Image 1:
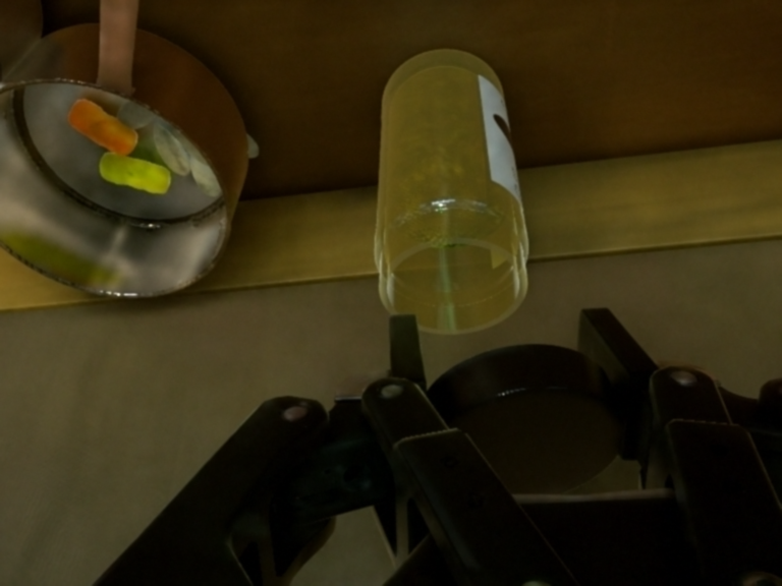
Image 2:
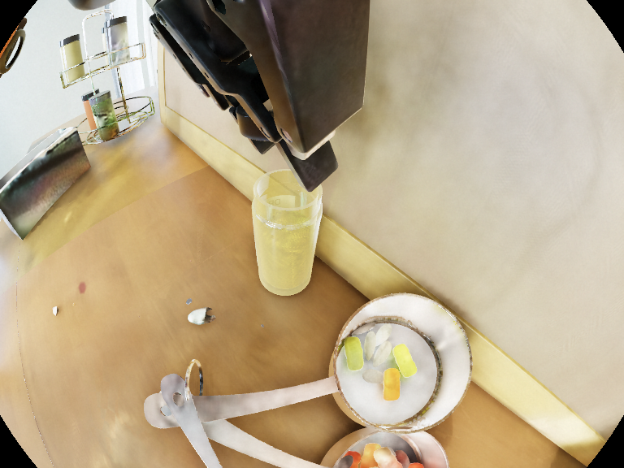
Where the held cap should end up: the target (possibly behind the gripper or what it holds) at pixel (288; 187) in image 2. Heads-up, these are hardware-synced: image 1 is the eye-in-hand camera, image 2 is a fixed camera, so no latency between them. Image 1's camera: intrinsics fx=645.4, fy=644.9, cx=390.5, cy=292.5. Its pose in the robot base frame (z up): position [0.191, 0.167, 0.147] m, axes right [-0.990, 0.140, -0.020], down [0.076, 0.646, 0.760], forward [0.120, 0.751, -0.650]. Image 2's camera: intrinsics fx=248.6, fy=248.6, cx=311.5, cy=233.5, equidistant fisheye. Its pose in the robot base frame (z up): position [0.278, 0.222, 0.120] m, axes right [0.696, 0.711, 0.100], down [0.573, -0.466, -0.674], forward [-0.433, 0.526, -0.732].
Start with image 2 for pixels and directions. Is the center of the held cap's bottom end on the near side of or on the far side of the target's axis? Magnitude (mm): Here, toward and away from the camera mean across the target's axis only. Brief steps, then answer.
Image 2: leading end at [282, 122], target at [288, 187]
Image 1: leading end at [513, 408], target at [452, 290]
Let g be the gap along the axis, d the offset away from image 2's camera, and s the offset to the right in image 2
s ≈ -4.7 mm
In image 2 it looks 33.9 mm out along the axis: 0.8 g + 0.6 d + 0.01 s = 33.9
In image 1 it looks 12.4 mm across the axis (right is positive): 0.78 d - 0.63 s = 12.4
Solving: g = 33.4 mm, d = 12.1 mm
So: 12.1 mm to the far side

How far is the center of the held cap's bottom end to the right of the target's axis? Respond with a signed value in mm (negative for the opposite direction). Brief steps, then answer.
Leading end at [282, 122], target at [288, 187]
Gap along the axis ≈ 33.4 mm
Pushed straight on, it lands at [280, 175]
Its miss has a component of 8.3 px left
Scale that way ≈ 1.75 px/mm
Offset = 8.3 / 1.75 = 4.7 mm
So: -4.7
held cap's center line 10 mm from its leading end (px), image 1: [522, 445]
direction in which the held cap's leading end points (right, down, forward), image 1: [-0.06, -0.68, 0.73]
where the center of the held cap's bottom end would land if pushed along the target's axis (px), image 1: [500, 297]

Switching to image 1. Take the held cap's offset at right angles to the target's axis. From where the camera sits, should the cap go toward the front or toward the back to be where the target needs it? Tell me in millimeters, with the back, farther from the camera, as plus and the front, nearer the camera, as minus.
-4.4 mm

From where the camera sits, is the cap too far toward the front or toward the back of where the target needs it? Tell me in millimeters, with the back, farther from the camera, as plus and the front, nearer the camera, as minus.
+4.4 mm

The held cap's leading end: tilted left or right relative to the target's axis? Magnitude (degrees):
6° left

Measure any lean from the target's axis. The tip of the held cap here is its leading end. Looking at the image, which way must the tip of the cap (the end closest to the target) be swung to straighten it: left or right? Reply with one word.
right

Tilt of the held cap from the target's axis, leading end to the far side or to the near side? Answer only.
far side

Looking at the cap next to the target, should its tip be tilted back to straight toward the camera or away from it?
Its tip should be tilted back toward the camera.
